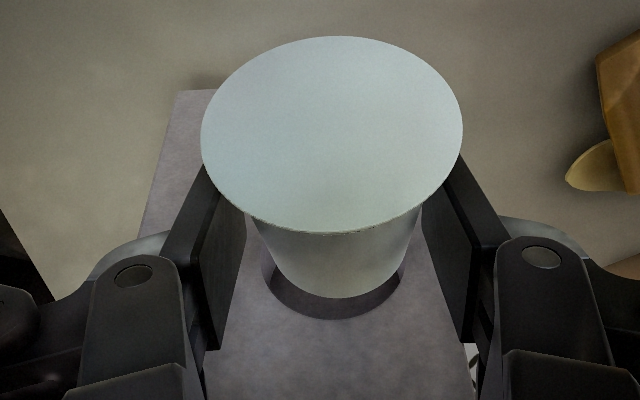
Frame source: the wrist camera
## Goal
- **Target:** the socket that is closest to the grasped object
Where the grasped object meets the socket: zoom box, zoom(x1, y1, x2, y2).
zoom(130, 40, 460, 370)
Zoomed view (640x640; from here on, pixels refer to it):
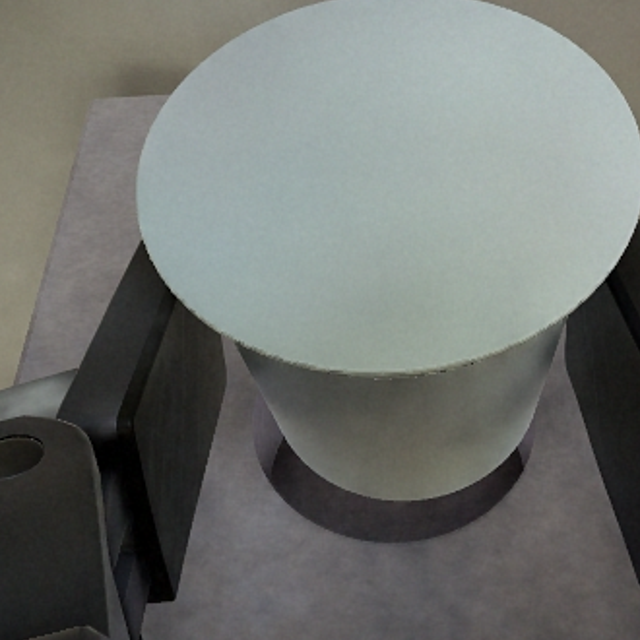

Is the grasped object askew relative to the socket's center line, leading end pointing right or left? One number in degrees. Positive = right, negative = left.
1

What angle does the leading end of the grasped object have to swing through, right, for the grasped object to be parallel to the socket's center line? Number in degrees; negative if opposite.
-1

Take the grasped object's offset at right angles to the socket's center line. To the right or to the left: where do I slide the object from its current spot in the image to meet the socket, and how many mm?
To the left, 1.8 mm

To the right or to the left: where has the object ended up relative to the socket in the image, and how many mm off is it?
To the right, 1.8 mm

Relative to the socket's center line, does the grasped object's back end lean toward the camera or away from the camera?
toward

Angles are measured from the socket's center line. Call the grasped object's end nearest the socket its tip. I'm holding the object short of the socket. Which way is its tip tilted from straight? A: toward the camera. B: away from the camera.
B

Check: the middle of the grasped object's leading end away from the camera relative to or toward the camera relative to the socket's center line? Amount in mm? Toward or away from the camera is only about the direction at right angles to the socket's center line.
away, 0.1 mm

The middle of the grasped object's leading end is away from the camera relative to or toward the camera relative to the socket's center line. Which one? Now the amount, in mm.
away, 0.1 mm

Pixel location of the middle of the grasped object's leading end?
(403, 375)

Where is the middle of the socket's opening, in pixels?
(392, 411)

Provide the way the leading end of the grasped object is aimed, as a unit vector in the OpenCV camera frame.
[0.07, 0.56, 0.83]

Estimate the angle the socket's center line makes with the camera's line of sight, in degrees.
33°

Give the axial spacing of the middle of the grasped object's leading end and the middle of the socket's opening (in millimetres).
8.7 mm

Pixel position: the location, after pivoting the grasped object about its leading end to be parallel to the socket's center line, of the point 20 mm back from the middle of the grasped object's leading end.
(400, 280)

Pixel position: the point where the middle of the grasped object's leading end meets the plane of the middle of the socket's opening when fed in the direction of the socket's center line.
(405, 410)
